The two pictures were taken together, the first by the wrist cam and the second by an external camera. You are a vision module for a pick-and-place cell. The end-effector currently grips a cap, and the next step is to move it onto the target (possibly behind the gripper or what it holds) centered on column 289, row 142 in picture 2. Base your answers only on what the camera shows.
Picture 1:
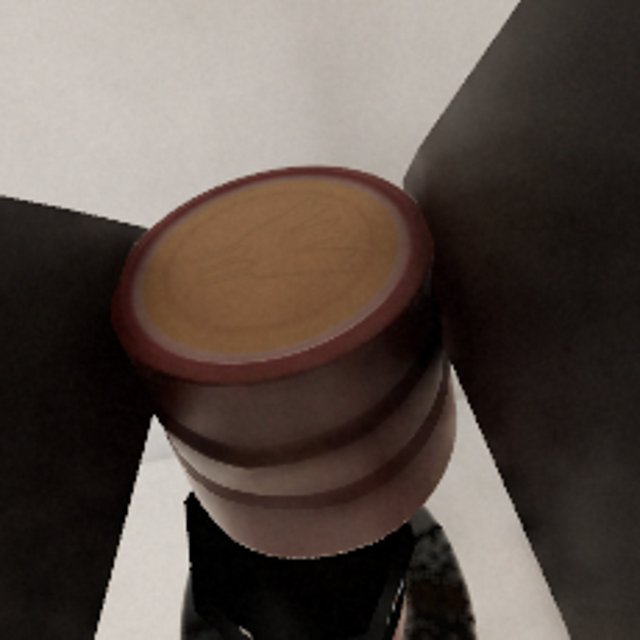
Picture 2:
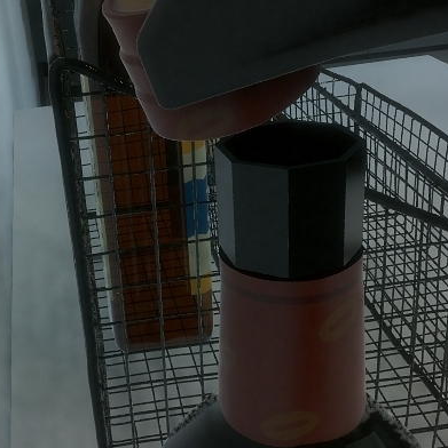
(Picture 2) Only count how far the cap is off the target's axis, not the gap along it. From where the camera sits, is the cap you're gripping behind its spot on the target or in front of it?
Behind
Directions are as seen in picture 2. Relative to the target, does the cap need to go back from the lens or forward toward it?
Forward toward the lens, 2 mm.
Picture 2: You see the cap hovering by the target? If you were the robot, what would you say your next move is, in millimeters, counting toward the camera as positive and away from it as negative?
+2 mm
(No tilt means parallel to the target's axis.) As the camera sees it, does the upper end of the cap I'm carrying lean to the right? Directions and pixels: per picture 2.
No
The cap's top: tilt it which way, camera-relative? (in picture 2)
Away from the camera.
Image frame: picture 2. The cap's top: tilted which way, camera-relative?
Toward the camera.
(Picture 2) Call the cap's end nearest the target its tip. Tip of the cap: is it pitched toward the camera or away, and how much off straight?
Away, 10°
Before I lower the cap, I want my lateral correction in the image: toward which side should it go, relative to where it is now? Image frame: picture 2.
The right.
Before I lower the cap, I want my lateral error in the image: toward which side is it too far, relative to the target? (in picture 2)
The left.
